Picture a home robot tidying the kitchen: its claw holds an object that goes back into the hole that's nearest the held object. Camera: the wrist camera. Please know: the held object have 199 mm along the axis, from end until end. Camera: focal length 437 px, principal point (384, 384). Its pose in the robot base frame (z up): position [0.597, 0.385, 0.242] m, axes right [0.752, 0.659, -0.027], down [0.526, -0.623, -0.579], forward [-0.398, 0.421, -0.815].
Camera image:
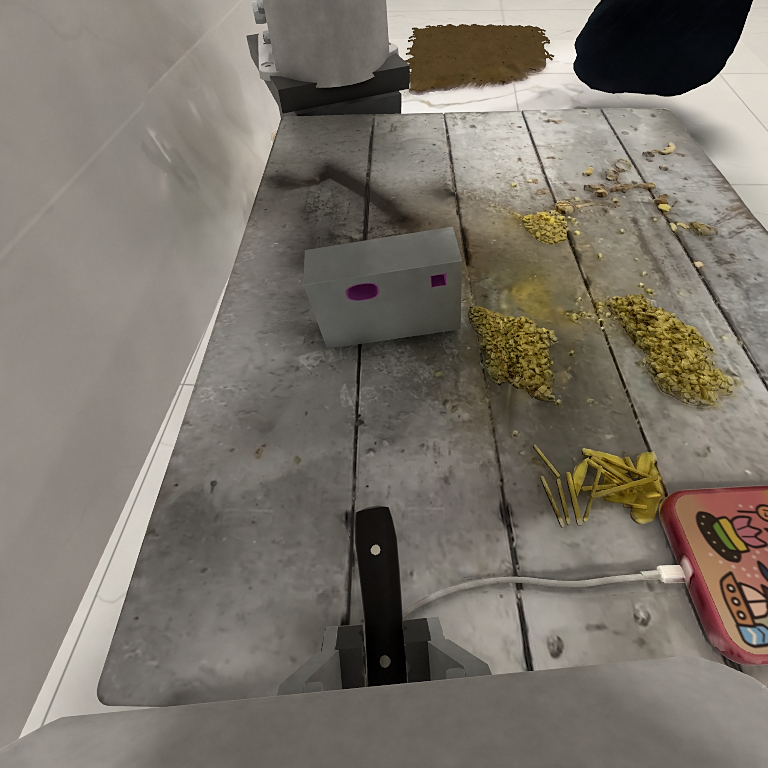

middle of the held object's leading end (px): (373, 506)
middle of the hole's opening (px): (362, 292)
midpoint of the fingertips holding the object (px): (383, 637)
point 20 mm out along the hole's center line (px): (364, 314)
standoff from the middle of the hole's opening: 137.7 mm
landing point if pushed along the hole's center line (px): (359, 296)
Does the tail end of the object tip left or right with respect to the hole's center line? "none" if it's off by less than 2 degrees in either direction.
none
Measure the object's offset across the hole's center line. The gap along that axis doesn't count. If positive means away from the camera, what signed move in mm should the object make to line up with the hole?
-3.6 mm
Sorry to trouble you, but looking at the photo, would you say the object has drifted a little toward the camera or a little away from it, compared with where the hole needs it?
away
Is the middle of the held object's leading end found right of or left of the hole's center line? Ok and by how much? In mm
1.9 mm left
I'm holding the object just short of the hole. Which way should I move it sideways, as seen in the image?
Right.
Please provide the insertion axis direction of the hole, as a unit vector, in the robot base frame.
[-0.72, 0.70, 0.00]
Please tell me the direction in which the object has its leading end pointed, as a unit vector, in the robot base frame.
[-0.71, 0.69, 0.12]
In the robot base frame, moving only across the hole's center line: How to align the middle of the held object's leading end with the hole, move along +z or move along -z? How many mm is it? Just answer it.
3.5 mm +z
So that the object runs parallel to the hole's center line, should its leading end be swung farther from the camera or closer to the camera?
farther
